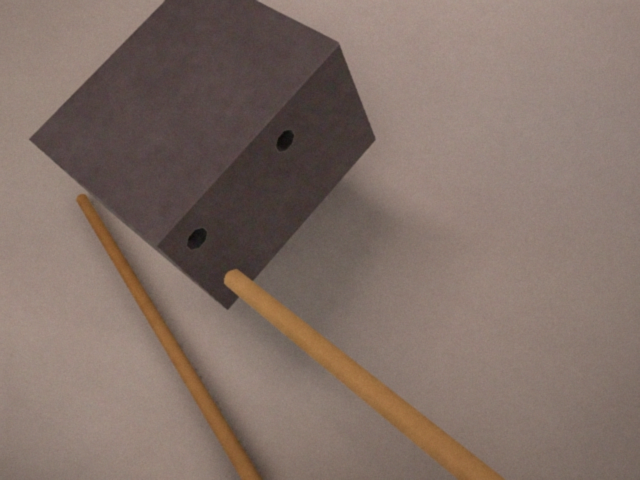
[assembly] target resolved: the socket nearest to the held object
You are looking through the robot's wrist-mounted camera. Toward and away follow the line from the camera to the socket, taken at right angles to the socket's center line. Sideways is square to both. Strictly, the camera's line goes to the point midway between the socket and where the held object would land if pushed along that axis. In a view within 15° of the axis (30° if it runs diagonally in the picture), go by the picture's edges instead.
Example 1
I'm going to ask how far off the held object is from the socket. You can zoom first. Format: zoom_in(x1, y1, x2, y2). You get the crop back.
zoom_in(120, 210, 290, 380)
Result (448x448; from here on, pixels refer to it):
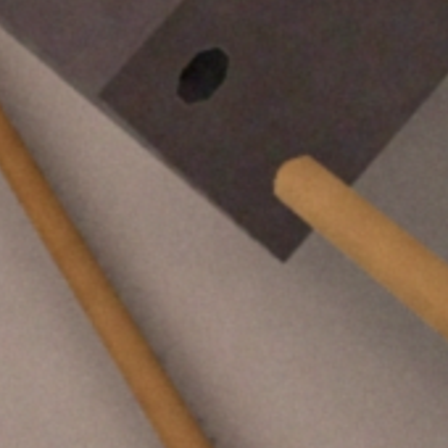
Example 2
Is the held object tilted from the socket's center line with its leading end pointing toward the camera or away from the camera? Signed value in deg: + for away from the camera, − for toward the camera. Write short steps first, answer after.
Leading end at [287, 171]
20 mm back along its center line: [444, 299]
If it were straight, that would be at [443, 297]
The difference has a component of 2.3 px away from the camera
At about 5.46 px/mm, that's 2.3 / 5.46 = 0.4 mm
Its tail end leans asin(0.4 / 20) = 1° that way, so its leading end points toward the camera
Answer: -1
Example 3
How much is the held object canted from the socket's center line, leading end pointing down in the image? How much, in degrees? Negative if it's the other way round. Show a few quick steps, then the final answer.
Leading end at [287, 171]
20 mm back along its center line: [444, 299]
If it were straight, that would be at [443, 297]
The difference has a component of 0.6 px down in the image
At about 12.0 px/mm, that's 0.6 / 12.0 = 0.0 mm
Its tail end leans asin(0.0 / 20) = 0° that way
Answer: 0
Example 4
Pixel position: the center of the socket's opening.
[203, 76]
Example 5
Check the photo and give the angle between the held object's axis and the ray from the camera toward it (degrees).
58°
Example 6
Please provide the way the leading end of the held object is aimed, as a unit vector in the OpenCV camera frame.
[-0.72, -0.51, 0.47]
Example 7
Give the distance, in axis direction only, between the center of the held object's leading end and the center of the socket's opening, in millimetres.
13.4 mm
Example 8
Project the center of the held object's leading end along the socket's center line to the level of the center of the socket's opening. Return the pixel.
[192, 95]
